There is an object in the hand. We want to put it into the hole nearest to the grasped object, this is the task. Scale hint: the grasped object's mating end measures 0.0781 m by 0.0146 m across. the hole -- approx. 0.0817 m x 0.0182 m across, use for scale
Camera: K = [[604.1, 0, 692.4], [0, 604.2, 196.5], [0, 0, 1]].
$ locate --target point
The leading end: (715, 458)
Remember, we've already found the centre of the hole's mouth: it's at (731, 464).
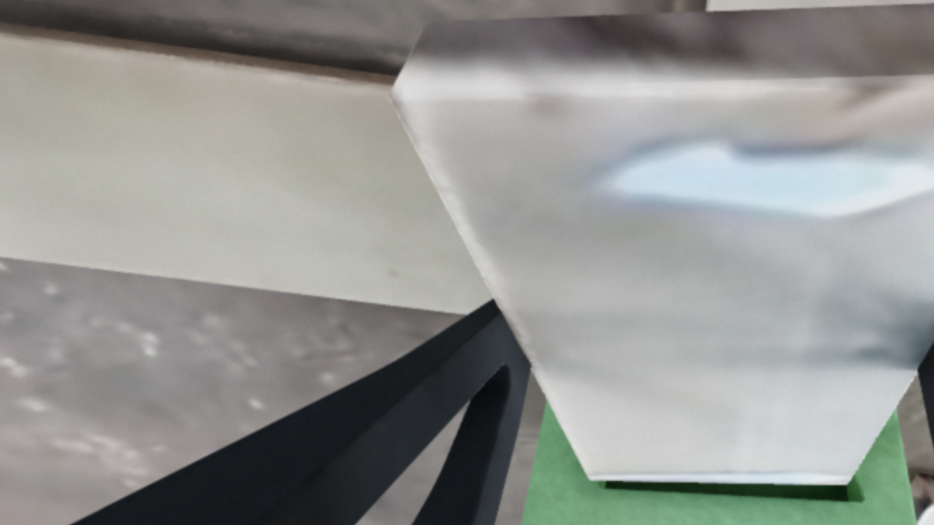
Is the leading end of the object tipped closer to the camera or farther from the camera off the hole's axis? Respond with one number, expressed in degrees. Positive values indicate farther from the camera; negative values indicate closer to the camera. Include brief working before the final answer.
If it were straight, the object would be seen about 18° from end-on
It's seen about 16° from end-on
Its rear end leans 18 - 16 = 2° closer to the camera, so its leading end points farther from the camera
=> +2
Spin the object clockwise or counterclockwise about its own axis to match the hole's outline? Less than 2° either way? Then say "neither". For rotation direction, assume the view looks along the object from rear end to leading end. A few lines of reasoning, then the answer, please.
Across its leading end, its midline runs from (591, 456) to (842, 461)
Matched to the hole, that would run from (591, 454) to (843, 463)
So it's rolled about 1° counterclockwise
=> neither
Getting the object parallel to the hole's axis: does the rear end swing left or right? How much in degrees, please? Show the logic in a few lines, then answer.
Leading end at (715, 458)
50 mm back along its center line: (715, 395)
If it were straight, that would be at (727, 393)
The difference has a component of 11.1 px left
At about 4.11 px/mm, that's 11.1 / 4.11 = 2.7 mm
Its rear end leans asin(2.7 / 50) = 3° that way, so its leading end points right
=> 3° right
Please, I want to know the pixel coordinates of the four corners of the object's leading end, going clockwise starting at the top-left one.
(594, 432), (839, 436), (846, 487), (587, 481)
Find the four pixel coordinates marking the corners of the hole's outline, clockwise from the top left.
(605, 428), (857, 441), (865, 502), (597, 488)
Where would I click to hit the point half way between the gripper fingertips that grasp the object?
(721, 313)
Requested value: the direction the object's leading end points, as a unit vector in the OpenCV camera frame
[0.03, 0.64, 0.77]
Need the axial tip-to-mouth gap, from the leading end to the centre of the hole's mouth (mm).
5.1
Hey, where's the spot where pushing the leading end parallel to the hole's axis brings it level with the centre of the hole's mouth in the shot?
(715, 463)
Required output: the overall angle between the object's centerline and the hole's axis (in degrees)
3
